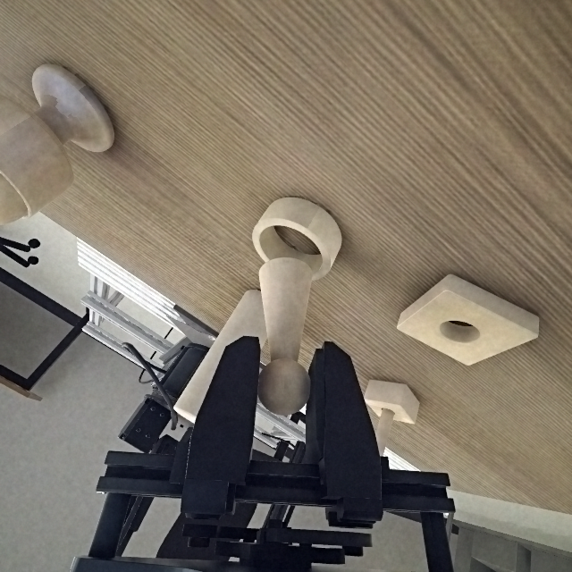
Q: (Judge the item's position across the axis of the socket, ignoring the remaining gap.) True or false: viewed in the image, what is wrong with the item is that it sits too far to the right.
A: True
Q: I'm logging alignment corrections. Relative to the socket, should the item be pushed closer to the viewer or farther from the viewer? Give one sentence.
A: It should be pushed farther from the viewer.
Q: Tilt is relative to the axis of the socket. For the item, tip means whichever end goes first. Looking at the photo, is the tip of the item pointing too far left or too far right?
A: It's pointing too far left.
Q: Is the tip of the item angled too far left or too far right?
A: Too far left
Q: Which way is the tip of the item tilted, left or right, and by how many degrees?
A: Left, 22 degrees
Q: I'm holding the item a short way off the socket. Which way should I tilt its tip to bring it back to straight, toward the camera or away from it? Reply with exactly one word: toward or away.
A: toward
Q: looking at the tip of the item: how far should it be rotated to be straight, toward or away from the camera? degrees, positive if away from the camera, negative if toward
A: -10°
